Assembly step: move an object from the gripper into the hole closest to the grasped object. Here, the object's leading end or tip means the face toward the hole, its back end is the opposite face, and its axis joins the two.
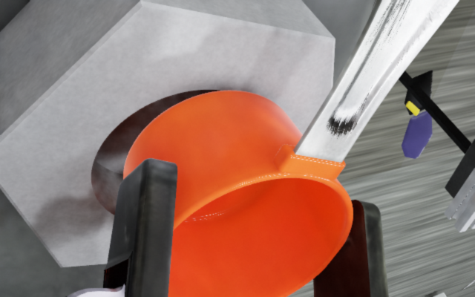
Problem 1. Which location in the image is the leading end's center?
[210, 159]
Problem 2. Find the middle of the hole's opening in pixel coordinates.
[186, 164]
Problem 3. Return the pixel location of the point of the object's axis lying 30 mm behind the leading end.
[246, 238]
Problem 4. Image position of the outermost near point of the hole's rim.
[156, 100]
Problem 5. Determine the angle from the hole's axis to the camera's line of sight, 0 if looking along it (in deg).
50°
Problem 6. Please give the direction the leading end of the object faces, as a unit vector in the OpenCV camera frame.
[-0.34, -0.64, 0.69]
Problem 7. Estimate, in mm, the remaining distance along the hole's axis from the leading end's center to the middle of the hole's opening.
1.9 mm
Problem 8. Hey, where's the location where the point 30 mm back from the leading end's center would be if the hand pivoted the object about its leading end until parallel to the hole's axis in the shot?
[249, 242]
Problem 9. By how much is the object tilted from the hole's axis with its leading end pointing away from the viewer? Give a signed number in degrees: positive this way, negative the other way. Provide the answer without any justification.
4
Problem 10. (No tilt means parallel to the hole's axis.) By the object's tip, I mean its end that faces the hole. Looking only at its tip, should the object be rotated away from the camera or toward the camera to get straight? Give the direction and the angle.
Toward the camera, 4°
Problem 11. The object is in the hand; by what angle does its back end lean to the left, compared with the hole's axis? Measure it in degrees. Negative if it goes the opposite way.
0
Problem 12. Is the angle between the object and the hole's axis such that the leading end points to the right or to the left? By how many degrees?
0°
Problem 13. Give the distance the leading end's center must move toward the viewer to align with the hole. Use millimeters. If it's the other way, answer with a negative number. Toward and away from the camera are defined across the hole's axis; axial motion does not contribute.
-0.1
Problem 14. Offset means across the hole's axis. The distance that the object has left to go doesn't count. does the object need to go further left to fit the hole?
yes
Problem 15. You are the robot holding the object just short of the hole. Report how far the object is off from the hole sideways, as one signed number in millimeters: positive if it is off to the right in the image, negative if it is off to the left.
+6.8 mm
